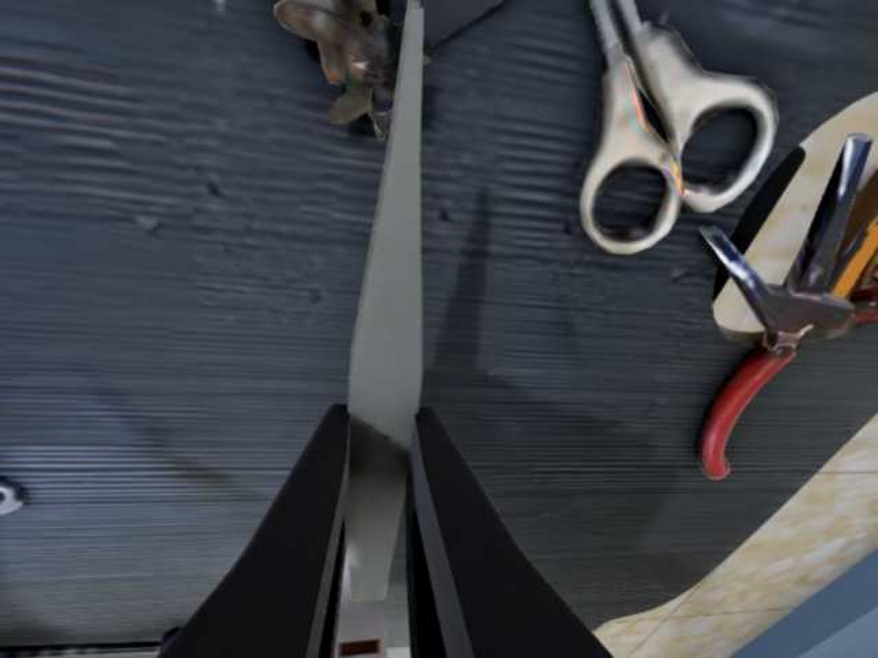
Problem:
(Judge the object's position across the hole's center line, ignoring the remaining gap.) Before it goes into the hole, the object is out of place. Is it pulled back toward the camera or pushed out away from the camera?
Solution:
Pulled back
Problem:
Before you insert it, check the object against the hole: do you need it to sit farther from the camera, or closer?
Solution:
Farther
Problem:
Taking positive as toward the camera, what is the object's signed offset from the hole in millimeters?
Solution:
+4 mm
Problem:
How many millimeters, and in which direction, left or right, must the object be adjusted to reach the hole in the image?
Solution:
1 mm, left
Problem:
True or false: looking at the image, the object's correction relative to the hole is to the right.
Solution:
False
